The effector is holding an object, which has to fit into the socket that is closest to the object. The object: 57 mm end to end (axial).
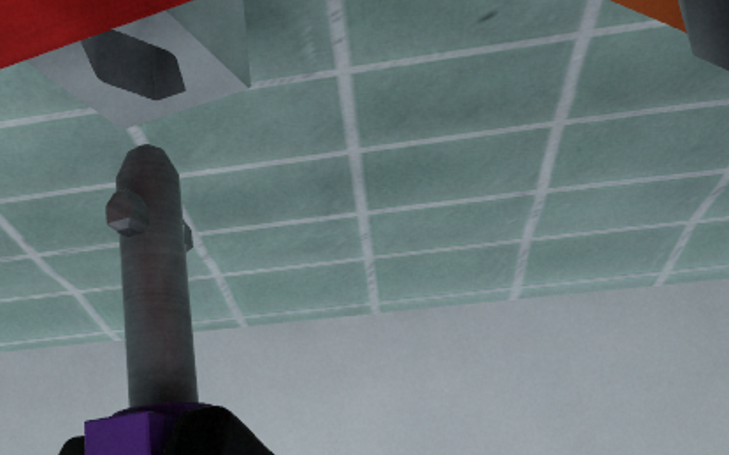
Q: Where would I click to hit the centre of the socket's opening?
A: [135, 67]

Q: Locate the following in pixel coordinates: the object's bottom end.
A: [145, 146]

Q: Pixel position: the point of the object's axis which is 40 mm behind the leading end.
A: [165, 432]

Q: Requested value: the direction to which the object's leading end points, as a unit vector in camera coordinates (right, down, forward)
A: [-0.08, -0.92, 0.38]

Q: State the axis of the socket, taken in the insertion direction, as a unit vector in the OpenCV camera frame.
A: [-0.05, -0.90, 0.42]

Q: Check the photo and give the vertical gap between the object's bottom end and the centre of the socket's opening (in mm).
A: 12 mm

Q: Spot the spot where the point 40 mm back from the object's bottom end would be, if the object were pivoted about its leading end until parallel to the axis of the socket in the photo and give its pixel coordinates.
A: [156, 430]

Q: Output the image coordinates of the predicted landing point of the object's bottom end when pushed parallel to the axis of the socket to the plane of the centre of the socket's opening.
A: [142, 73]

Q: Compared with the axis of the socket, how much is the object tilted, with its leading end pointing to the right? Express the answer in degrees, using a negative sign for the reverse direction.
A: -2

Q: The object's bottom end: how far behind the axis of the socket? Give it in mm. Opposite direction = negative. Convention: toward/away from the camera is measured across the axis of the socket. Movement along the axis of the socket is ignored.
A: 2

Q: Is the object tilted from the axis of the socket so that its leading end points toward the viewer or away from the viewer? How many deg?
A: Toward, 3°

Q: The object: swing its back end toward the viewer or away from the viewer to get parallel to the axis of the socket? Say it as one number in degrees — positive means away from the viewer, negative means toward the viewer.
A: -3

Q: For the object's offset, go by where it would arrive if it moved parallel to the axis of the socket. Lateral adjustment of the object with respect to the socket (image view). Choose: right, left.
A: Left

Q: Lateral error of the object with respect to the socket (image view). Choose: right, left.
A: Right
